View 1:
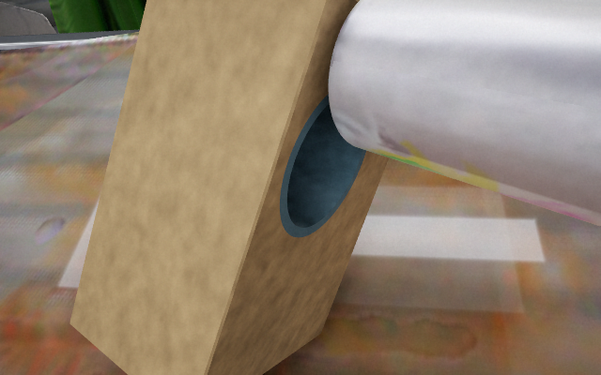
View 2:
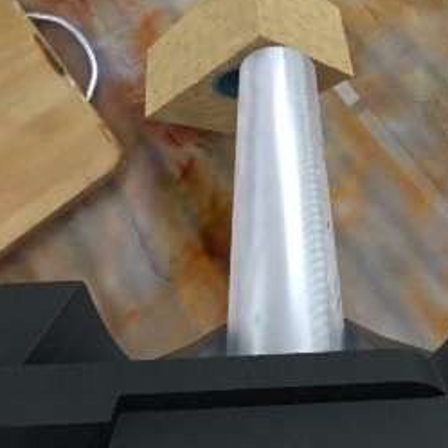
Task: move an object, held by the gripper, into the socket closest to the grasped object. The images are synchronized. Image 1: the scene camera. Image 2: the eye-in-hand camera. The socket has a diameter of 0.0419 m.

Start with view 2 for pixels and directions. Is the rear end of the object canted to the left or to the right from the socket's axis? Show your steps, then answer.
Leading end at (277, 71)
50 mm back along its center line: (280, 152)
If it were straight, that would be at (288, 160)
The difference has a component of 8.4 px to the left
At about 2.07 px/mm, that's 8.4 / 2.07 = 4.1 mm
Its rear end leans asin(4.1 / 50) = 5° that way, so its leading end points to the right
=> Left
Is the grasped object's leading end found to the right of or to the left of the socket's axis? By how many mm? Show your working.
Leading end at (277, 71), socket at (251, 83)
Gap along the axis ≈ 6.5 mm
Pushed straight in, it lands at (276, 61)
Its miss has a component of 26.9 px to the right
Scale that way ≈ 1.71 px/mm
Offset = 26.9 / 1.71 = 15.7 mm
=> 15.7 mm right
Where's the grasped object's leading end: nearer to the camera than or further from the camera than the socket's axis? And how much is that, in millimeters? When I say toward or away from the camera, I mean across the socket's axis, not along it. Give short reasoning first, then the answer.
View 2: leading end at (277, 71), socket at (251, 83)
View 1: leading end at (378, 70), socket at (331, 162)
Let g be the gap along the axis, d the offset away from view 2's camera, and s the offset to the right in view 2
s ≈ 15.7 mm
In view 2 it looks -5.4 mm out along the axis: 0.89 g + 0.46 d - 0.02 s = -5.4
In view 1 it looks -26.5 mm across the axis (down is positive): 0.57 d - 0.82 s = -26.5
Solving: g = 6.6 mm, d = -23.9 mm
=> 23.9 mm nearer
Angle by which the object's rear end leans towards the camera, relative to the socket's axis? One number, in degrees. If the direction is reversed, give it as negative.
+12
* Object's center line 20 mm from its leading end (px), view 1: (449, 83)
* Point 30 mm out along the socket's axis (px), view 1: (427, 204)
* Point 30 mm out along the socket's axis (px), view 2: (255, 129)
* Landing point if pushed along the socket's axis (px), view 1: (356, 63)
